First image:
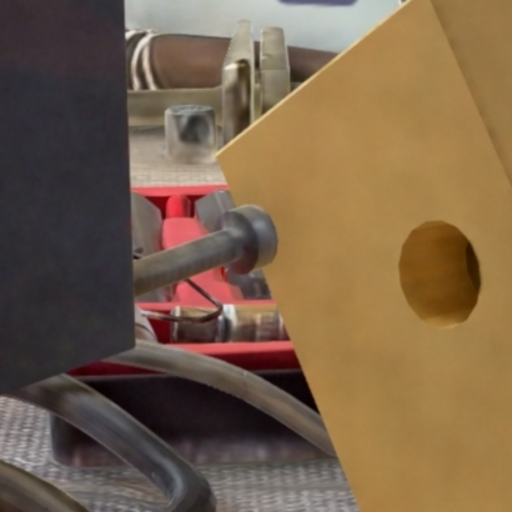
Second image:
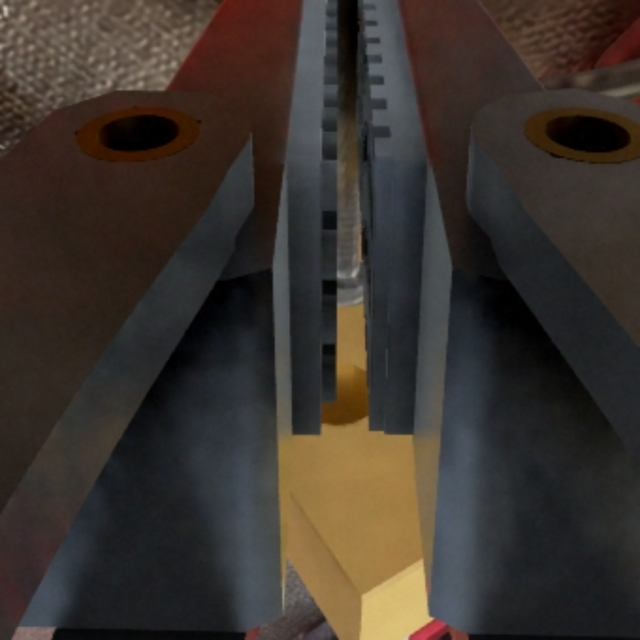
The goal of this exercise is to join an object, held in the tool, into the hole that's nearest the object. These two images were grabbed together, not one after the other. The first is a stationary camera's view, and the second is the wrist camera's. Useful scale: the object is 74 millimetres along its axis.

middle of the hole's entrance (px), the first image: [438, 273]
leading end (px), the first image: [261, 233]
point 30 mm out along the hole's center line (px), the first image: [242, 316]
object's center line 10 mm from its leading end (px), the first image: [189, 259]
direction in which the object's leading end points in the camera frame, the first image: [0.70, -0.28, 0.66]
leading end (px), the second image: [345, 297]
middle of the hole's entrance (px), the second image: [337, 393]
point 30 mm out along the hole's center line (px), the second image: [343, 239]
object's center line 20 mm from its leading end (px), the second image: [346, 160]
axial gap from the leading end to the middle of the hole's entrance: 27.1 mm
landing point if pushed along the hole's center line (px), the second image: [339, 437]
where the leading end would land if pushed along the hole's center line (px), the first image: [438, 201]
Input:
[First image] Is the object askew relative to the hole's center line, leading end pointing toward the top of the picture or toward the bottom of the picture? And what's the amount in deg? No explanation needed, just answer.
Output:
7 deg up
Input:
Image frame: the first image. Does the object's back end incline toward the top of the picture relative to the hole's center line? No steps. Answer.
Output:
no
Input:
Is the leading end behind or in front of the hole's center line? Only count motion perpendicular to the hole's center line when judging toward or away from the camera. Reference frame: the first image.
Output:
in front
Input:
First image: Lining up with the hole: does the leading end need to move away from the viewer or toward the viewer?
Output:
away
